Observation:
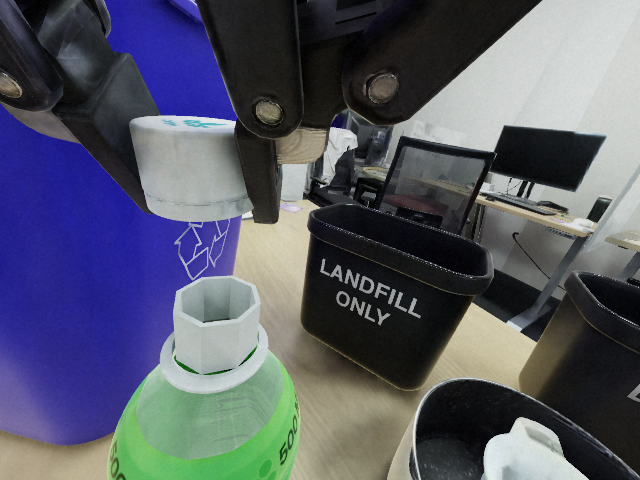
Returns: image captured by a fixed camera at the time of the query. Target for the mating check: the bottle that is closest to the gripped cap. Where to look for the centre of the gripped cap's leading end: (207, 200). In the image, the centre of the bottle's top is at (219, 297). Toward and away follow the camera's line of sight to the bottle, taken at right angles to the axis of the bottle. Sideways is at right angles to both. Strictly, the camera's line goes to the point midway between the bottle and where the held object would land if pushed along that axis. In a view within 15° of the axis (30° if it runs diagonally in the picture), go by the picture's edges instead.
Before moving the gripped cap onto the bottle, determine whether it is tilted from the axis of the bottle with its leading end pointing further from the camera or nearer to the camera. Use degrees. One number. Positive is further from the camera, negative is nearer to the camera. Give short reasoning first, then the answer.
If it were straight, the gripped cap would be seen about 73° from end-on
It's seen about 68° from end-on
Its upper end leans 73 - 68 = 5° nearer to the camera, so its leading end points further from the camera
Answer: +5

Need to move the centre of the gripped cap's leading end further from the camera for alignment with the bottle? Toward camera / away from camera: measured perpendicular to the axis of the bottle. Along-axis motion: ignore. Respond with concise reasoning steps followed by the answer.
Leading end at (207, 200), bottle at (219, 297)
Gap along the axis ≈ 25.4 mm
Pushed straight on, it lands at (207, 273)
Its miss has a component of 24.2 px further from the camera
Scale that way ≈ 1.84 px/mm
Offset = 24.2 / 1.84 = 13.2 mm
Answer: No

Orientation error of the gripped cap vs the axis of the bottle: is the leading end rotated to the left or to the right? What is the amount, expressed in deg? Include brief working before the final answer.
Leading end at (207, 200)
20 mm back along its center line: (198, 126)
If it were straight, that would be at (207, 127)
The difference has a component of 8.8 px to the left
At about 4.3 px/mm, that's 8.8 / 4.3 = 2.0 mm
Its upper end leans asin(2.0 / 20) = 6° that way, so its leading end points to the right
Answer: 6 deg right

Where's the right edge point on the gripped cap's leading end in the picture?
(258, 199)

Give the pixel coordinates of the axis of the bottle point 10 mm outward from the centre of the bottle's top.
(219, 268)
